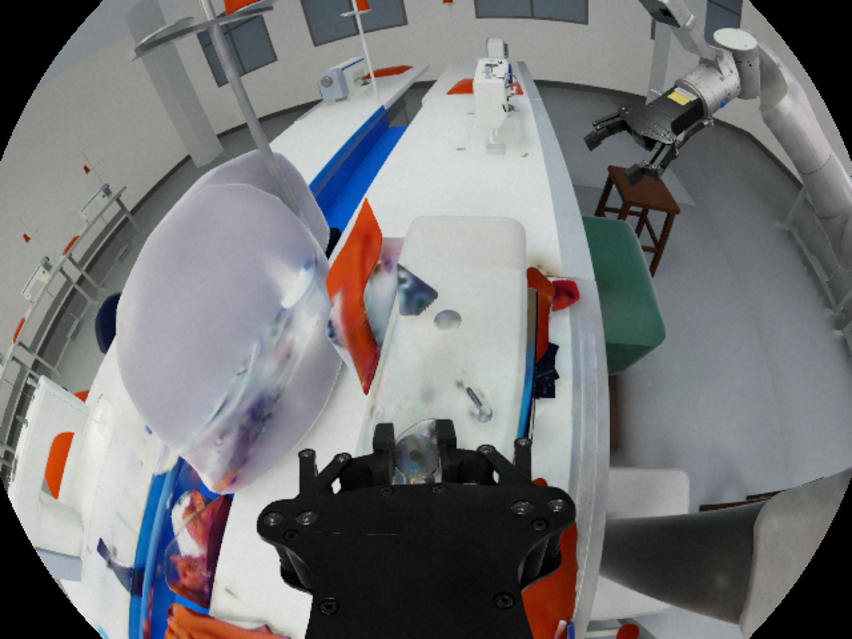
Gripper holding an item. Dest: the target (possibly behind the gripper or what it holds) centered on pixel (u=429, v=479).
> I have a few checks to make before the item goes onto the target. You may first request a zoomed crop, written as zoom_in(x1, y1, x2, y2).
zoom_in(350, 410, 490, 550)
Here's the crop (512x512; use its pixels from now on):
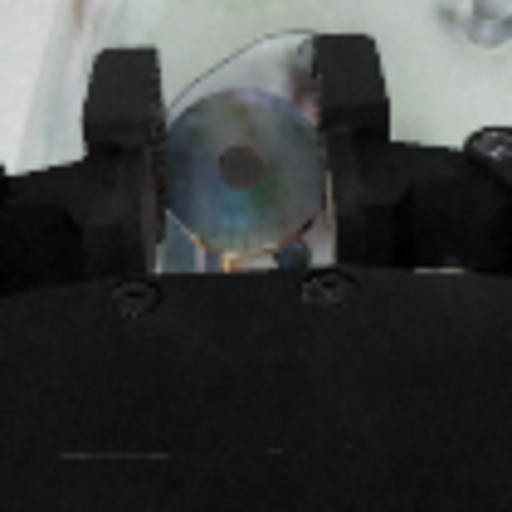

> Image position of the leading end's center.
x=245, y=180

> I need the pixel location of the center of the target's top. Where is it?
x=291, y=255

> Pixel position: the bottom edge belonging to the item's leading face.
x=244, y=260

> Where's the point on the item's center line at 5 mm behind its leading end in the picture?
x=243, y=175

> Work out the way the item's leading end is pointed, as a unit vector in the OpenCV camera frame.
[0.02, 0.55, 0.84]

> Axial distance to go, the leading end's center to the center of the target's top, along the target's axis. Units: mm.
Unclear from nearly end-on: about 13 to 32 mm. A look from the side would help.

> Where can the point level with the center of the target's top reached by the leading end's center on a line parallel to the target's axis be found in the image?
x=272, y=204

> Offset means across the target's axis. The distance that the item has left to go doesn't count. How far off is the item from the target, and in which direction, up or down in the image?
7.9 mm up

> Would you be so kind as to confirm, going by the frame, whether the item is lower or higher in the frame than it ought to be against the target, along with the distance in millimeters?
Higher, 7.9 mm

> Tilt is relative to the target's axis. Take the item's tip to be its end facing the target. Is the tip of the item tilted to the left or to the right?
The tip is tilted to the left.

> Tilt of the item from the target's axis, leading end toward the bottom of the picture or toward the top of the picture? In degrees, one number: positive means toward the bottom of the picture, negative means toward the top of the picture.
-1

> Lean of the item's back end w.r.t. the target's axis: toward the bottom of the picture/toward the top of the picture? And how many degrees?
1 degree down
